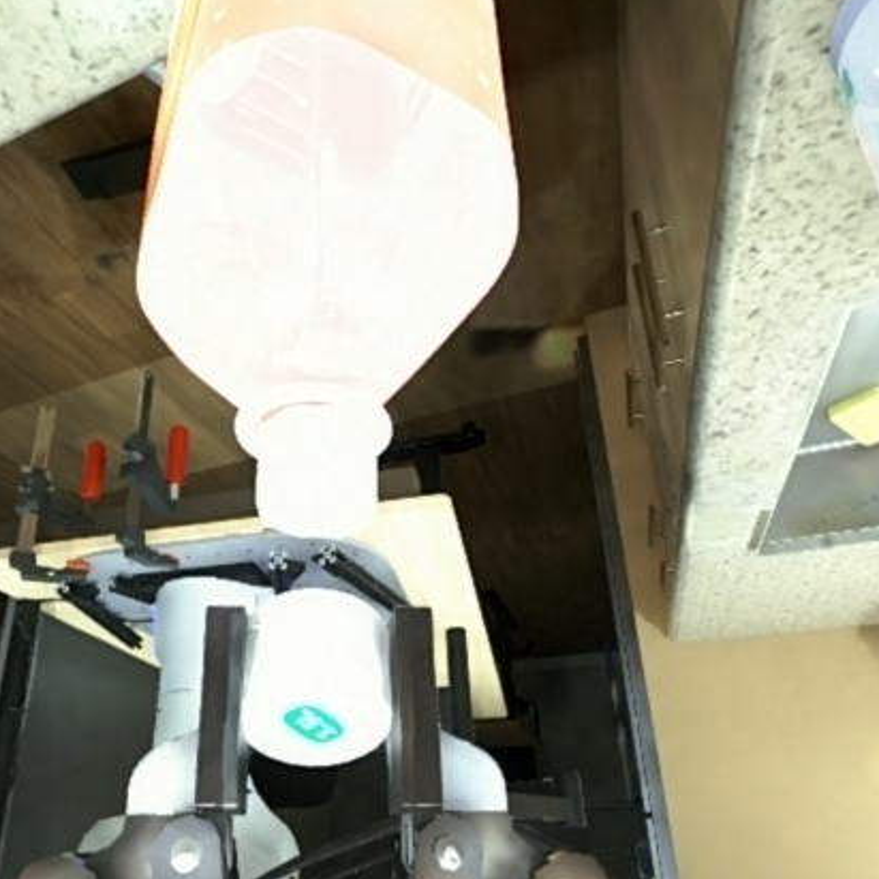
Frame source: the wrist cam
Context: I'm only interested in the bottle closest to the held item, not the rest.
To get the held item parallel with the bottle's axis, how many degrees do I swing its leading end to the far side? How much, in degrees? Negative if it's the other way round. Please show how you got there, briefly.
If it were straight, the held item would be seen about 74° from end-on
It's seen about 47° from end-on
Its rear end leans 74 - 47 = 27° to the near side, so its leading end points to the far side
Answer: -27
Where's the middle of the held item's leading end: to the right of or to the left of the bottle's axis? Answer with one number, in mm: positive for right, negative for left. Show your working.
Leading end at [315, 640], bottle at [317, 511]
Gap along the axis ≈ 23.0 mm
Pushed straight on, it lands at [317, 542]
Its miss has a component of 0.4 px left
Scale that way ≈ 4.65 px/mm
Offset = 0.4 / 4.65 = 0.1 mm
Answer: -0.1
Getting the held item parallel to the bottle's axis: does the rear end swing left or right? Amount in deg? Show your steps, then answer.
Leading end at [315, 640]
20 mm back along its center line: [314, 718]
If it were straight, that would be at [314, 736]
The difference has a component of 0.2 px right
At about 5.09 px/mm, that's 0.2 / 5.09 = 0.0 mm
Its rear end leans asin(0.0 / 20) = 0° that way
Answer: 0°
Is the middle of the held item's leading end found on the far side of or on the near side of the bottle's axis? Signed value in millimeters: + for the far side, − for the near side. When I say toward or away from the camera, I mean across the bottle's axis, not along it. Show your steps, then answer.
Leading end at [315, 640], bottle at [317, 511]
Gap along the axis ≈ 23.0 mm
Pushed straight on, it lands at [317, 542]
Its miss has a component of 30.1 px to the far side
Scale that way ≈ 1.99 px/mm
Offset = 30.1 / 1.99 = 15.1 mm
Answer: 15.1
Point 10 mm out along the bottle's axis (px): [317, 556]
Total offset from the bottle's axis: 15.1 mm
